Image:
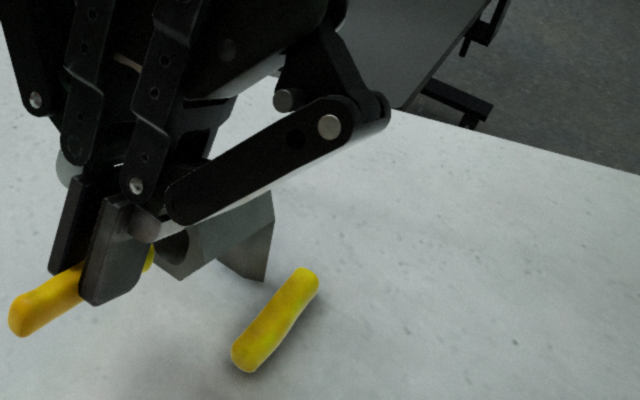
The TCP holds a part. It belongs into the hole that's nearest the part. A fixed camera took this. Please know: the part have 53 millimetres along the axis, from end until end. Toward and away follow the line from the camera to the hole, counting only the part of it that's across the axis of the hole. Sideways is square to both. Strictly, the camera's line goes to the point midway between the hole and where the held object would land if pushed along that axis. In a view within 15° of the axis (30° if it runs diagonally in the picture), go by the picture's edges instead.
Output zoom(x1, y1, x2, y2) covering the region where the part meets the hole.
zoom(40, 150, 290, 400)
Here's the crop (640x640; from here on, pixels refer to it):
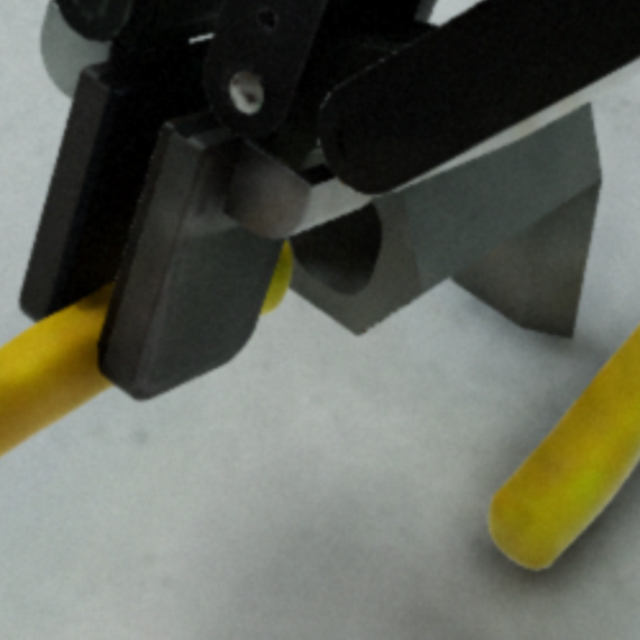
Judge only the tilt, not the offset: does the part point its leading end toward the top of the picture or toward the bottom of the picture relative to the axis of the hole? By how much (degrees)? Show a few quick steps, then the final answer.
Leading end at (271, 258)
30 mm back along its center line: (98, 349)
If it were straight, that would be at (100, 352)
The difference has a component of 4.2 px toward the top of the picture
At about 8.2 px/mm, that's 4.2 / 8.2 = 0.5 mm
Its rear end leans asin(0.5 / 30) = 1° that way, so its leading end points toward the bottom of the picture
So: Down, 1°
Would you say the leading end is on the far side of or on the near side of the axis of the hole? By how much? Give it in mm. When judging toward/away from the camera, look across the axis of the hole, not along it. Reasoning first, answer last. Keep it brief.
Leading end at (271, 258), hole at (334, 231)
Gap along the axis ≈ 3.8 mm
Pushed straight in, it lands at (290, 247)
Its miss has a component of 46.3 px to the far side
Scale that way ≈ 4.96 px/mm
Offset = 46.3 / 4.96 = 9.3 mm
So: Far side, 9.3 mm
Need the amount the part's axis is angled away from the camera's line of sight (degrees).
50°
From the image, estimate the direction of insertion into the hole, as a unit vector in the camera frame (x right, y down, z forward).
[0.47, -0.32, 0.82]
